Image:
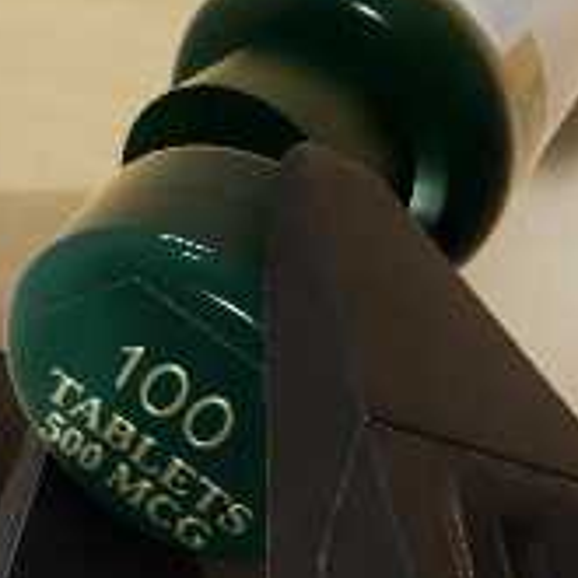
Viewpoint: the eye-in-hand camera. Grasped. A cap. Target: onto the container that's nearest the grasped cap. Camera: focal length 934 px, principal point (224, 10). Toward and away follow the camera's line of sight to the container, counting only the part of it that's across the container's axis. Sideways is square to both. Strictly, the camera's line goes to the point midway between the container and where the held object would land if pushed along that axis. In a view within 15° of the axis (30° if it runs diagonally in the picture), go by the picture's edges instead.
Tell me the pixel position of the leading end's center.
(239, 298)
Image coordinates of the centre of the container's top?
(227, 211)
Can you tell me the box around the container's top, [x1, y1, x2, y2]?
[120, 85, 352, 335]
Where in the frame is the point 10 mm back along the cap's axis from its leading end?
(204, 360)
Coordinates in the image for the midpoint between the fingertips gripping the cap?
(204, 274)
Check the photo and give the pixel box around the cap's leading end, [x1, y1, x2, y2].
[84, 142, 415, 438]
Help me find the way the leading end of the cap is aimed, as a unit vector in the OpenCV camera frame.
[0.38, -0.37, 0.85]
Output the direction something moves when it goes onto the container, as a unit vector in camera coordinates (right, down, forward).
[0.52, -0.25, 0.82]
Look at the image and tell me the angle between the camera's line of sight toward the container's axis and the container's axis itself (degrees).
42
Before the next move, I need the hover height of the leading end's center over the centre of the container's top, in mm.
4.2
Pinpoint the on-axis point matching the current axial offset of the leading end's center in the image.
(207, 228)
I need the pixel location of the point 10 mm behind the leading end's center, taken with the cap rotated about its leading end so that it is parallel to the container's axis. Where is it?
(190, 347)
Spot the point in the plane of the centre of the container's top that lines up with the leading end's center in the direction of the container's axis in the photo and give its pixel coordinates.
(258, 279)
